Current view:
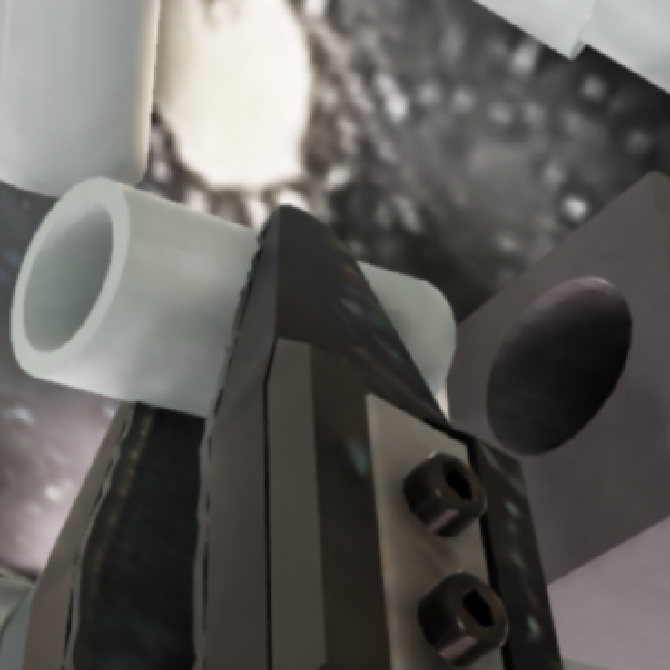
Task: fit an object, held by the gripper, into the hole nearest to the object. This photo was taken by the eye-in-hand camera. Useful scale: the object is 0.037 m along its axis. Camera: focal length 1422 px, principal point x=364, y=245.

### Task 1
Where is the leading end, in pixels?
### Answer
x=378, y=361
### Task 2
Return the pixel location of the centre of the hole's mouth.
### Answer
x=554, y=365
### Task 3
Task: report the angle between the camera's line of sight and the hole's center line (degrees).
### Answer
53°
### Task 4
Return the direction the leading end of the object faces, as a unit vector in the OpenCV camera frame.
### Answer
[0.72, 0.26, 0.64]
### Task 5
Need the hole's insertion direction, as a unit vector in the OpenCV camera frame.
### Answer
[0.83, 0.31, 0.47]
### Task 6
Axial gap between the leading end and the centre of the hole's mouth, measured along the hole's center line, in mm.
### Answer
19 mm
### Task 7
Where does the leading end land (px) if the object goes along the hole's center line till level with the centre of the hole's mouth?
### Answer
x=525, y=410
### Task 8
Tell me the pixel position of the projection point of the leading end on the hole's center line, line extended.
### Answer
x=407, y=312
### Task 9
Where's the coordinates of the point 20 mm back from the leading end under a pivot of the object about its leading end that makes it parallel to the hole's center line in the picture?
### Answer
x=205, y=304
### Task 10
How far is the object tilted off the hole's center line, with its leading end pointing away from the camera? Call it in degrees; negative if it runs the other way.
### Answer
12
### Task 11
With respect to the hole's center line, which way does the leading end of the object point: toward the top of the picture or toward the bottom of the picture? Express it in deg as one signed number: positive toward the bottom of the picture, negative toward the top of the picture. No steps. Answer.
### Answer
-2
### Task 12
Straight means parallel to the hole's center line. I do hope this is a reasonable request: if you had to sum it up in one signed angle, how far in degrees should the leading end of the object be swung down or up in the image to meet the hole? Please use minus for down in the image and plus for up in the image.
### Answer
-2°
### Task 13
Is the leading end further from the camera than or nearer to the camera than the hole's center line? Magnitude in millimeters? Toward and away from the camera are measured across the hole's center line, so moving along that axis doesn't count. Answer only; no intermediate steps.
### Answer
further, 2 mm
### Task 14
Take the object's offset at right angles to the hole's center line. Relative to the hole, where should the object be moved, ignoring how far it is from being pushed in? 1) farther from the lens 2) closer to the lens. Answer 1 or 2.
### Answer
2
